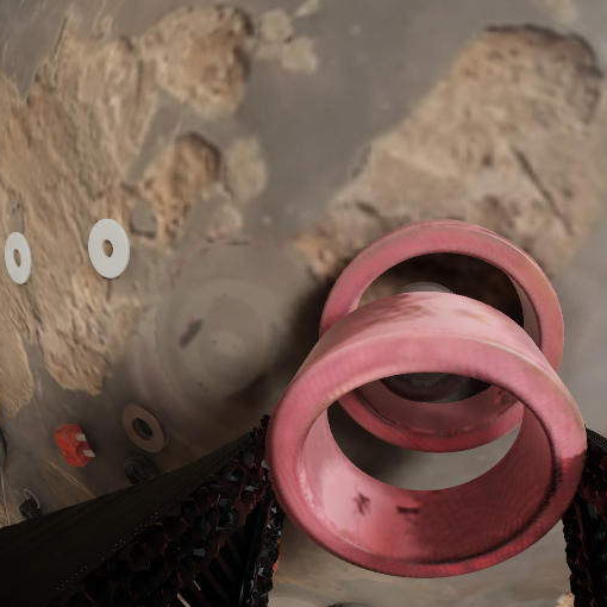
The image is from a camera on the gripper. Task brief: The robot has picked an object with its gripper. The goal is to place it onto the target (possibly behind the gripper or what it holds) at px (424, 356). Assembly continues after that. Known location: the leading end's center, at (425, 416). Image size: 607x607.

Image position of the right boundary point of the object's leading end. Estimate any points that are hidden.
(550, 409)
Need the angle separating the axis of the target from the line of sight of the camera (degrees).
23 deg
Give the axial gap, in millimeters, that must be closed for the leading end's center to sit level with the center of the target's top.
2.6 mm
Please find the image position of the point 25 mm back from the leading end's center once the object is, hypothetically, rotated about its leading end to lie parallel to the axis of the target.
(426, 474)
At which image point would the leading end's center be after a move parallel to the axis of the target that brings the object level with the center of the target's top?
(425, 411)
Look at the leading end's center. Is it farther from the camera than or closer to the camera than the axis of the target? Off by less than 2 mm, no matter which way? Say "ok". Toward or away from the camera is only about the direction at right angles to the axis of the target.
farther
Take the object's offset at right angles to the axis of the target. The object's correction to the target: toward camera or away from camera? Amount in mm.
Toward camera, 16.5 mm.
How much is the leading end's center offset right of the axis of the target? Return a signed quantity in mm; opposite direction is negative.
0.1
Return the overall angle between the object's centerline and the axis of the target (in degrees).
0 deg
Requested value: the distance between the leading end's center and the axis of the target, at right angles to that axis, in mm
16.5 mm
